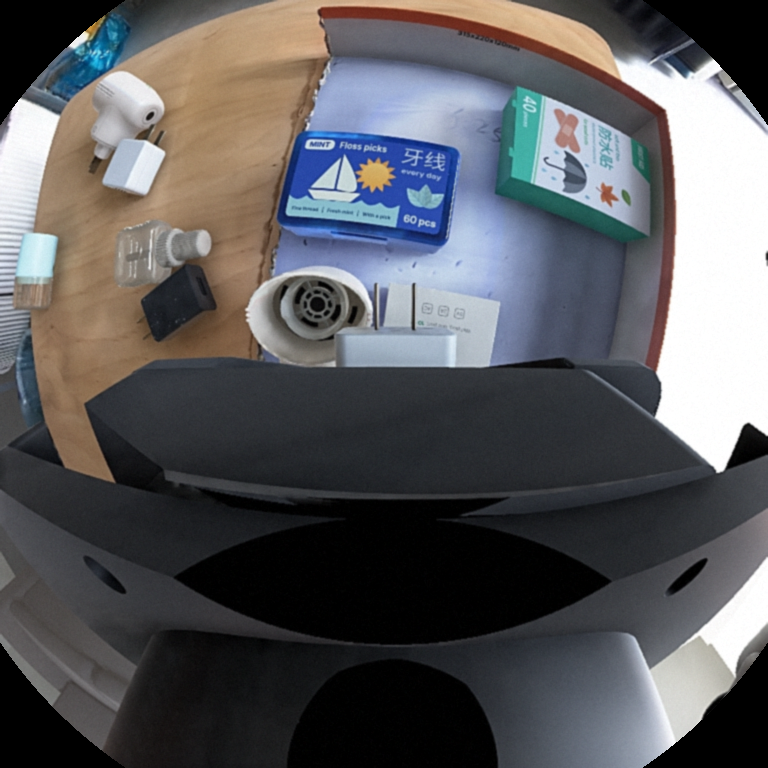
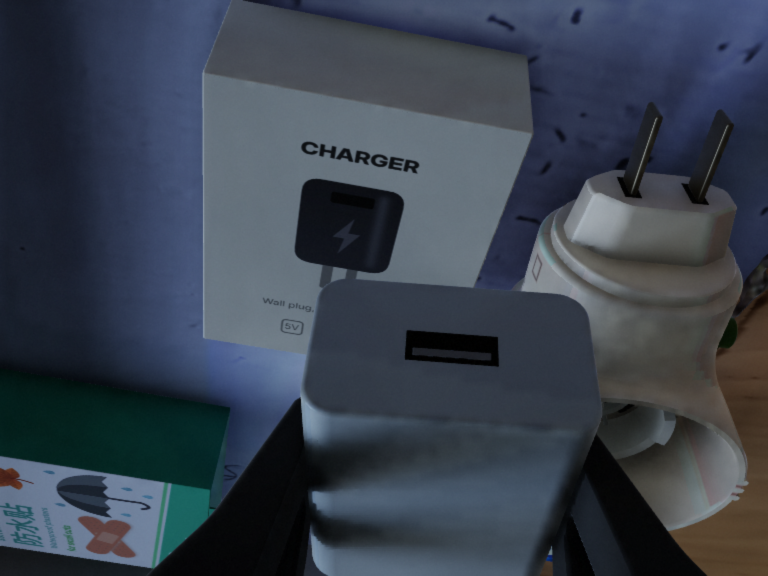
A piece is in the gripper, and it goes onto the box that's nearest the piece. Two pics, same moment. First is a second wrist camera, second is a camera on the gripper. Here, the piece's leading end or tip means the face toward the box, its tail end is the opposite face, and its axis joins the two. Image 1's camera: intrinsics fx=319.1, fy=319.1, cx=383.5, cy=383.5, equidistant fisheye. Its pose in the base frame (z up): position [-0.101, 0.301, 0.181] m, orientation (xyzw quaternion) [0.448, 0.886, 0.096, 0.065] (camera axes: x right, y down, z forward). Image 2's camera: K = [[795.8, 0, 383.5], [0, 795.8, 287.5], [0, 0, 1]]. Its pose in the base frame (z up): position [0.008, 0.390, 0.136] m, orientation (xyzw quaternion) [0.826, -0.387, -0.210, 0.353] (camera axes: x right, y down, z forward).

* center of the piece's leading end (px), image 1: [394, 386]
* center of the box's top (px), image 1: [434, 364]
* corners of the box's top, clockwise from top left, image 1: [388, 281], [500, 301], [473, 438], [369, 425]
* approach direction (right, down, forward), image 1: [0.03, -0.23, 0.97]
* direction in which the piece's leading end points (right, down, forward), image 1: [0.03, -0.27, 0.96]
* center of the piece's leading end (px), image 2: [439, 383]
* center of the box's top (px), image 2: [342, 252]
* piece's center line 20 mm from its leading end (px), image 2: [436, 489]
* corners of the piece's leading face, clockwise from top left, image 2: [328, 274], [578, 293], [526, 467], [333, 452]
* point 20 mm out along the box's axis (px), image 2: [330, 331]
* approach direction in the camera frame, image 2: [0.07, -0.75, 0.66]
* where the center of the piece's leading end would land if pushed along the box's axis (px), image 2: [444, 246]
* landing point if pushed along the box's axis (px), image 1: [394, 371]
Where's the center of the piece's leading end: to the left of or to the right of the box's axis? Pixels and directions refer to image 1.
left
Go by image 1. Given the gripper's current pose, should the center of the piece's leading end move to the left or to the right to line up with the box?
right
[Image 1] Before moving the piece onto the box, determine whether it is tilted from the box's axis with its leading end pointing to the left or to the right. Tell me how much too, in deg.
0 degrees
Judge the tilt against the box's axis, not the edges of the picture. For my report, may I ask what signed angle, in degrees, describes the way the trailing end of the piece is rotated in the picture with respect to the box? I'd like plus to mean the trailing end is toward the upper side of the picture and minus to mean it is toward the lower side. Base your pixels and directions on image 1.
-3°
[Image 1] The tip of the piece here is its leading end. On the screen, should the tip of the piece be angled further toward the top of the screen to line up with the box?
No
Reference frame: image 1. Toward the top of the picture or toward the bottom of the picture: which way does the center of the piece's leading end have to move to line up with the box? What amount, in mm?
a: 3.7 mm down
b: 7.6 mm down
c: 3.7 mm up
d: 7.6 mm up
c
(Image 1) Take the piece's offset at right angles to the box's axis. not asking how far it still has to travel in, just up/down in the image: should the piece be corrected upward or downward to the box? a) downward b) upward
b
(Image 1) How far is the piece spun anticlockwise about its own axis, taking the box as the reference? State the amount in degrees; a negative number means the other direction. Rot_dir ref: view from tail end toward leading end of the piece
8
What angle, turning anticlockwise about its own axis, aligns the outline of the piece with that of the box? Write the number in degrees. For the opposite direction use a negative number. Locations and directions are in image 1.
-8
